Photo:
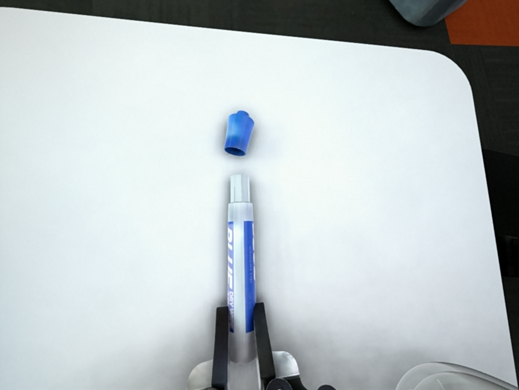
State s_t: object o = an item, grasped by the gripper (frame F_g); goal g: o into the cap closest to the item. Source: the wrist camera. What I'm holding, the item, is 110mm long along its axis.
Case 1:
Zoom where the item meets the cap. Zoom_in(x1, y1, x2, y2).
zoom_in(190, 140, 310, 260)
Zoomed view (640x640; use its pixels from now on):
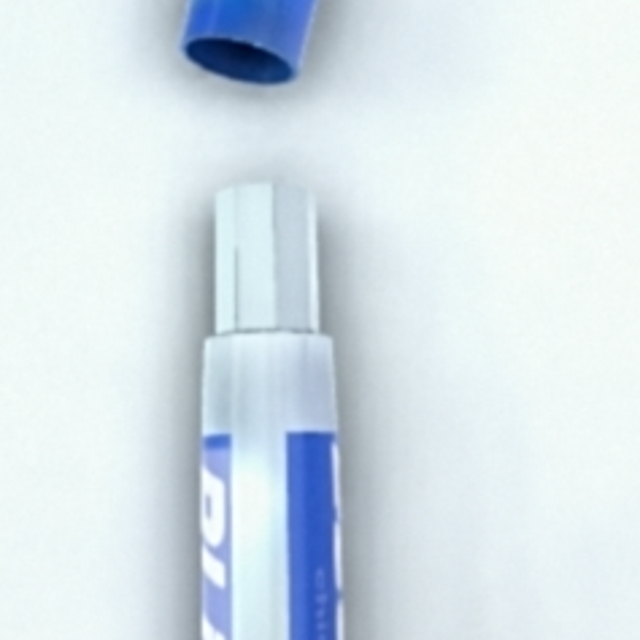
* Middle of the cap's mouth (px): (239, 61)
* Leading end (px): (266, 195)
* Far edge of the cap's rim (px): (236, 79)
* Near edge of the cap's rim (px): (242, 40)
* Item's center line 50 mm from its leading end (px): (271, 594)
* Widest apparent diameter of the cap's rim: 111 px
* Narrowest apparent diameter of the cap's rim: 38 px
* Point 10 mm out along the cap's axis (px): (223, 134)
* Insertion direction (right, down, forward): [0.18, -0.97, 0.17]
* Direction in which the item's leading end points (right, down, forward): [-0.03, -0.99, 0.16]
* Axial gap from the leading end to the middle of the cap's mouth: 1.6 cm
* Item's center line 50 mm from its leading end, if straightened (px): (185, 587)
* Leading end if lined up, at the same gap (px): (213, 180)
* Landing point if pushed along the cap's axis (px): (290, 78)

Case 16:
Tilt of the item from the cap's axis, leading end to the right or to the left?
Left

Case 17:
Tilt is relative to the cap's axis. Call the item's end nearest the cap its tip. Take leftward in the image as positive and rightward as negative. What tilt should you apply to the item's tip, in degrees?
-12°
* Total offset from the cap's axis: 0.7 cm
